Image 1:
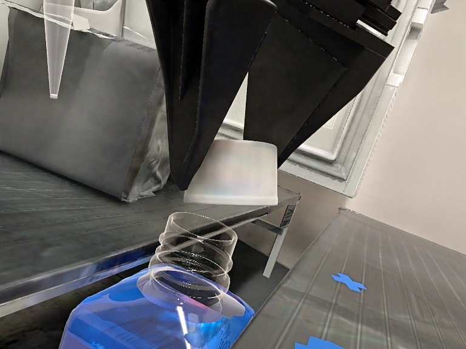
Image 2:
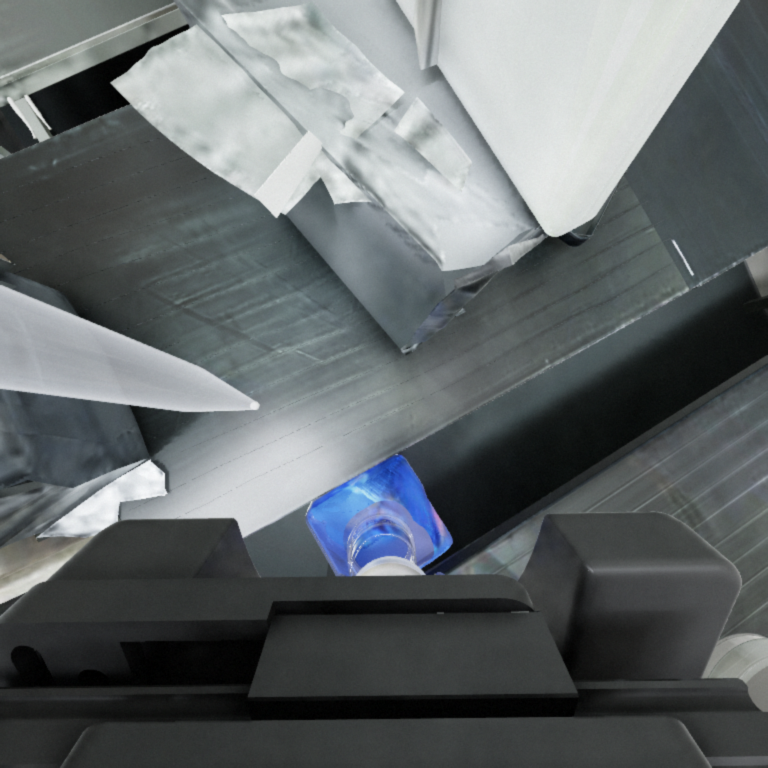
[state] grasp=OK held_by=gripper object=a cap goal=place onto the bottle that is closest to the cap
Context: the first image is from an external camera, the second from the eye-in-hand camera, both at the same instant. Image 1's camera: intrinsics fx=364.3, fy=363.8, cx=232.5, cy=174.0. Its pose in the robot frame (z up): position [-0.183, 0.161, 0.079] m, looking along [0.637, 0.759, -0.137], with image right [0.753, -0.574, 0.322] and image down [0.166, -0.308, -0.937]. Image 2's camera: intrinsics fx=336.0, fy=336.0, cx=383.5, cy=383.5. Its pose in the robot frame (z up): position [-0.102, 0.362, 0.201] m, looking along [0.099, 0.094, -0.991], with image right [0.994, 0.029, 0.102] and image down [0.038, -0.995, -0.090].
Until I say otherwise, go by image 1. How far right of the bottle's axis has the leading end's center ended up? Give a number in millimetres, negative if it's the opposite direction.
8.1
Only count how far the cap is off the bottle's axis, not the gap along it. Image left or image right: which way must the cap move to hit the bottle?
Image left
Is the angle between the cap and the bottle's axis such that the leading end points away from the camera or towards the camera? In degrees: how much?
Towards, 10°
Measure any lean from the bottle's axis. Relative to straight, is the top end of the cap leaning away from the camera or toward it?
It leans 10 degrees away from the camera.
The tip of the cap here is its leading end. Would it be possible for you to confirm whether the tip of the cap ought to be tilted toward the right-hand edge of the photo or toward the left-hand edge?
It ought to be tilted toward the left-hand edge.
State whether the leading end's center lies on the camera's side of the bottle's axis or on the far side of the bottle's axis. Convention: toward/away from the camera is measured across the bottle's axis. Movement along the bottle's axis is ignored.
Camera's side
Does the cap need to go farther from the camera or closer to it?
Farther from the camera, by 6.5 mm.
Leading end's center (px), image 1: [230, 203]
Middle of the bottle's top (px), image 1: [203, 225]
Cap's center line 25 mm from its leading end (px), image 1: [232, 145]
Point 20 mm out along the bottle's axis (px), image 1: [217, 184]
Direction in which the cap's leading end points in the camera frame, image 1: [-0.04, 1.00, -0.03]
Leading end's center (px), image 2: [391, 607]
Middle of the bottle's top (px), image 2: [383, 567]
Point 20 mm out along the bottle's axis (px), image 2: [388, 588]
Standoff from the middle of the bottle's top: 15.3 mm
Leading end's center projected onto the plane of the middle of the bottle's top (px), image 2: [387, 589]
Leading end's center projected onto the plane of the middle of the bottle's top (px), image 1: [219, 235]
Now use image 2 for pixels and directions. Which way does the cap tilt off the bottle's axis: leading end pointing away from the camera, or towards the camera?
Away
